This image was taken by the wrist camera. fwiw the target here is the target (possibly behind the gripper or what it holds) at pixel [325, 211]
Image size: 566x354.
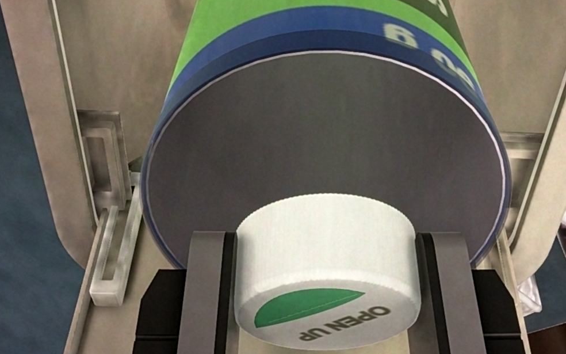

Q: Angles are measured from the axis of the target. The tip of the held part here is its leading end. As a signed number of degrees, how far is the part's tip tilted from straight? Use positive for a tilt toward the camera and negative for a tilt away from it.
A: +15°
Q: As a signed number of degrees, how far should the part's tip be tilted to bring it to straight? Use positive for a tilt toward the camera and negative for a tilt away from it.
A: -15°
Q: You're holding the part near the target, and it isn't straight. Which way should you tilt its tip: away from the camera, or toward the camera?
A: away
